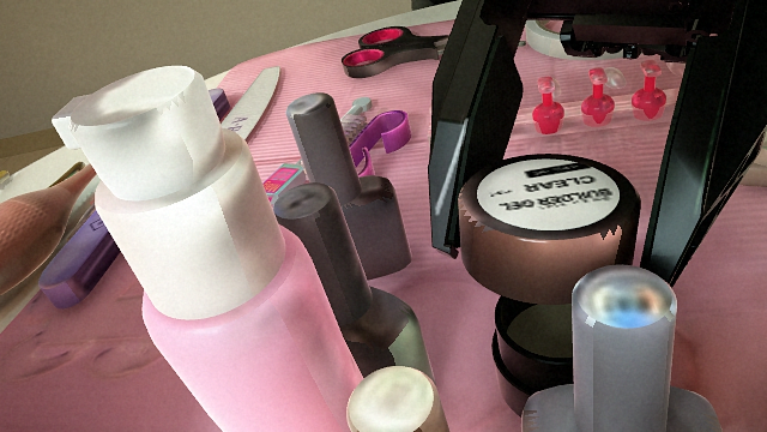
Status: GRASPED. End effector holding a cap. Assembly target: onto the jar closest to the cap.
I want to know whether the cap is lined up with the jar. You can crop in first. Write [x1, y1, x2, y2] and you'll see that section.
[330, 92, 670, 432]
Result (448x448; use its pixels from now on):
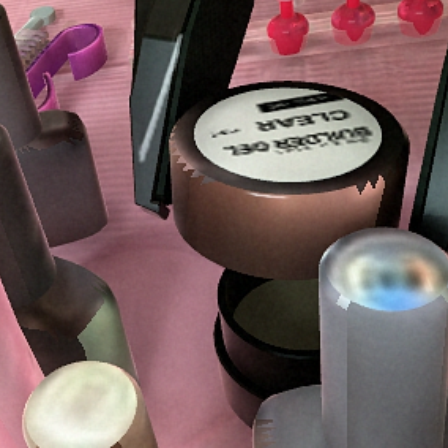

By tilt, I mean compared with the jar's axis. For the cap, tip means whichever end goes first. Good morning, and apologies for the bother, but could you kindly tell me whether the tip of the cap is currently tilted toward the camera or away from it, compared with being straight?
Toward

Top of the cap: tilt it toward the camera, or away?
Toward

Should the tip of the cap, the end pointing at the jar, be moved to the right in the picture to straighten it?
Yes

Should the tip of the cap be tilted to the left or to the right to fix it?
The tip should be tilted to the right.

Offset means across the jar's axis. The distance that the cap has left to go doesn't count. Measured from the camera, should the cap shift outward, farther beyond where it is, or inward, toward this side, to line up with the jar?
Outward

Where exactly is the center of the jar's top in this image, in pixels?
[301, 289]

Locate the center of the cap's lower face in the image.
[282, 209]

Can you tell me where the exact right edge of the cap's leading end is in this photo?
[398, 210]

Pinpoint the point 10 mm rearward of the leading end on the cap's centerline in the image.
[283, 159]

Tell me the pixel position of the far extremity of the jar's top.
[295, 231]

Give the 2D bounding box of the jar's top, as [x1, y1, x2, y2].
[218, 232, 392, 357]

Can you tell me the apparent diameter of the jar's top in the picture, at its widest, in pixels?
175

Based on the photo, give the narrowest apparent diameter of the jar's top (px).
125

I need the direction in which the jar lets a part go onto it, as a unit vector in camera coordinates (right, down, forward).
[0.23, 0.79, 0.58]

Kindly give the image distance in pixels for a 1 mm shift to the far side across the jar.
3.8

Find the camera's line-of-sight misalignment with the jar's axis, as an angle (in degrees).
43

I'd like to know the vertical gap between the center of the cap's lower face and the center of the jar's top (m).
0.0262

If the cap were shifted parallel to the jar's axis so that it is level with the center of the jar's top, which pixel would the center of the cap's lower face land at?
[292, 314]
